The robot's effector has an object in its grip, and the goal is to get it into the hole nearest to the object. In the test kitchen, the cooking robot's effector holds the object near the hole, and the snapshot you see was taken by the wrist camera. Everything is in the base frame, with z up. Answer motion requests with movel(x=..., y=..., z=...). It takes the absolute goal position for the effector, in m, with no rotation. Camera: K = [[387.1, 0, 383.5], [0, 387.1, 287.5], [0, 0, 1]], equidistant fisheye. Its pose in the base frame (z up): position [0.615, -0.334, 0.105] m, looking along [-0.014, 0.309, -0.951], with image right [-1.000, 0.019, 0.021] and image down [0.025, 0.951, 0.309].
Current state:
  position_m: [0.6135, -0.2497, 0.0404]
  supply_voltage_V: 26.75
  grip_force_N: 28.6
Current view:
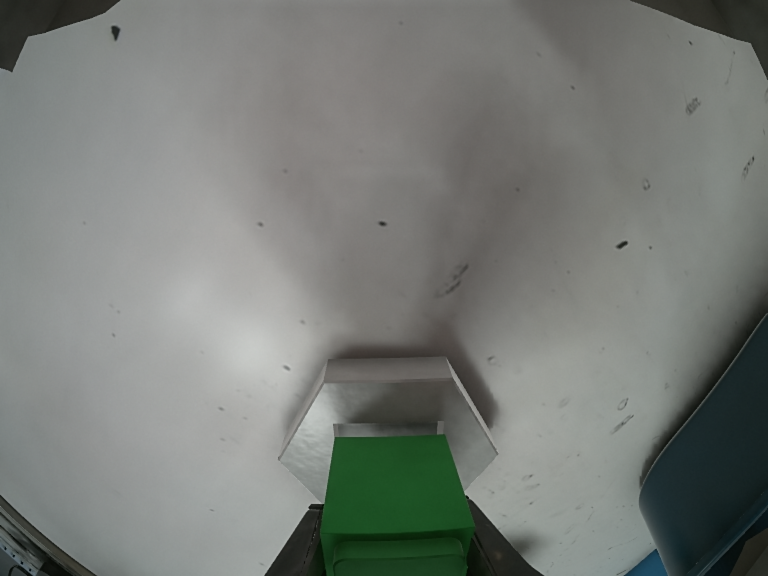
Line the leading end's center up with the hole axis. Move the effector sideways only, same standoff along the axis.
movel(x=0.6137, y=-0.2489, z=0.0404)
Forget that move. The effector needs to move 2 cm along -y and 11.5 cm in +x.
movel(x=0.7285, y=-0.2697, z=0.0404)
